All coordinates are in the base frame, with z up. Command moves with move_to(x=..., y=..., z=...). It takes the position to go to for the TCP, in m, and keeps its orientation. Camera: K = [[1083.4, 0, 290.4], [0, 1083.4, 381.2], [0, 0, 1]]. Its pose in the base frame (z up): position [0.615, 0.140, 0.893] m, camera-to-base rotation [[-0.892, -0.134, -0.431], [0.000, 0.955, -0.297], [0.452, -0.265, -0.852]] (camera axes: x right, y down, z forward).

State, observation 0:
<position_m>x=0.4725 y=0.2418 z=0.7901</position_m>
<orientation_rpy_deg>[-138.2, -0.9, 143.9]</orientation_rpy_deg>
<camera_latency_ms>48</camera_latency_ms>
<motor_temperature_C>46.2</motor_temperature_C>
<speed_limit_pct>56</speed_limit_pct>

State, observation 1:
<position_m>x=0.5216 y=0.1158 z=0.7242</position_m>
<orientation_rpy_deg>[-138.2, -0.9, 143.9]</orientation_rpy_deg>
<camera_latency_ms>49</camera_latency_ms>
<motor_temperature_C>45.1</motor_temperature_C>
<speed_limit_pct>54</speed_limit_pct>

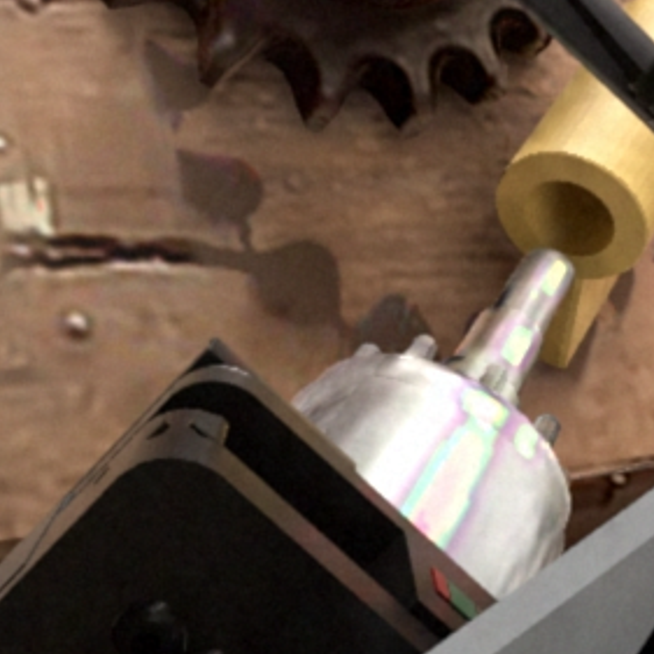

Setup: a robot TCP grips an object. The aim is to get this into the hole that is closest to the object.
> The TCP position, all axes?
x=0.5216 y=0.1158 z=0.7242
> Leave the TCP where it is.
move_to(x=0.5216, y=0.1158, z=0.7242)
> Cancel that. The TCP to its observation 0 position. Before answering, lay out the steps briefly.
Now at x=0.5216 y=0.1158 z=0.7242
Move by x=-0.0491 y=0.1260 z=0.0659
x: 0.5216 - 0.0491 = 0.4725
y: 0.1158 + 0.1260 = 0.2418
z: 0.7242 + 0.0659 = 0.7901
Answer: move_to(x=0.4725, y=0.2418, z=0.7901)
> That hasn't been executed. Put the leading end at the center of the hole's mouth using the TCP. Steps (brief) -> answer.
Now at x=0.5216 y=0.1158 z=0.7242
Move by x=0.0007 y=-0.0076 z=0.0075
x: 0.5216 + 0.0007 = 0.5223
y: 0.1158 - 0.0076 = 0.1082
z: 0.7242 + 0.0075 = 0.7317
Answer: move_to(x=0.5223, y=0.1082, z=0.7317)
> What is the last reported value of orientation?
[-138.2, -0.9, 143.9]
